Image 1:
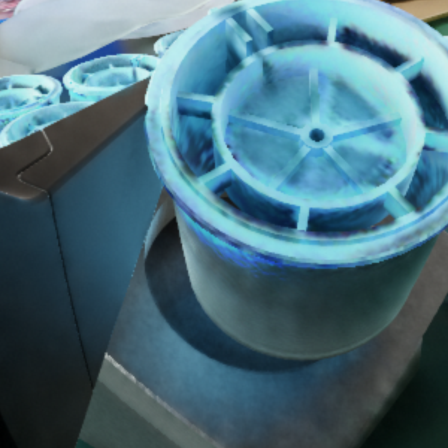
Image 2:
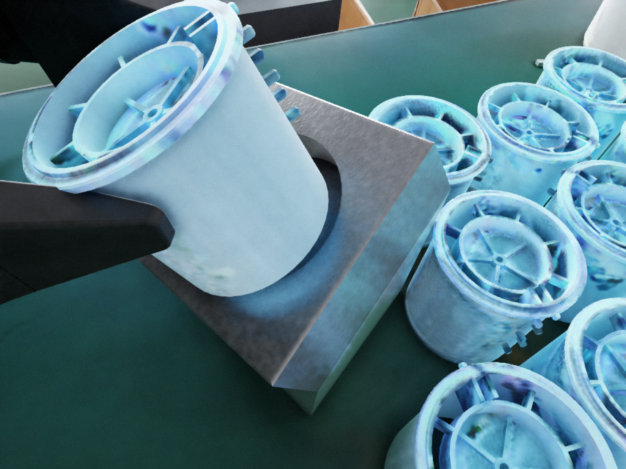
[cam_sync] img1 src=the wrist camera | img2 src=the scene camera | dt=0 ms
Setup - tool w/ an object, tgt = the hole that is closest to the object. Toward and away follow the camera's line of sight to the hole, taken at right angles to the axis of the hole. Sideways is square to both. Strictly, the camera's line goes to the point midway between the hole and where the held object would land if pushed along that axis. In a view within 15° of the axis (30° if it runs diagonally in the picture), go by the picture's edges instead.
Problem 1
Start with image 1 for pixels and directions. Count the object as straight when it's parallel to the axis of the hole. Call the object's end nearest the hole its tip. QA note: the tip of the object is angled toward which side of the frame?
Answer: Right

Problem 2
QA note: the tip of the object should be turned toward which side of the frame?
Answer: Left

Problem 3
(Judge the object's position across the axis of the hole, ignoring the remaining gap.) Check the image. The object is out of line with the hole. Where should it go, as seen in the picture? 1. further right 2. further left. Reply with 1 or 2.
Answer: 2
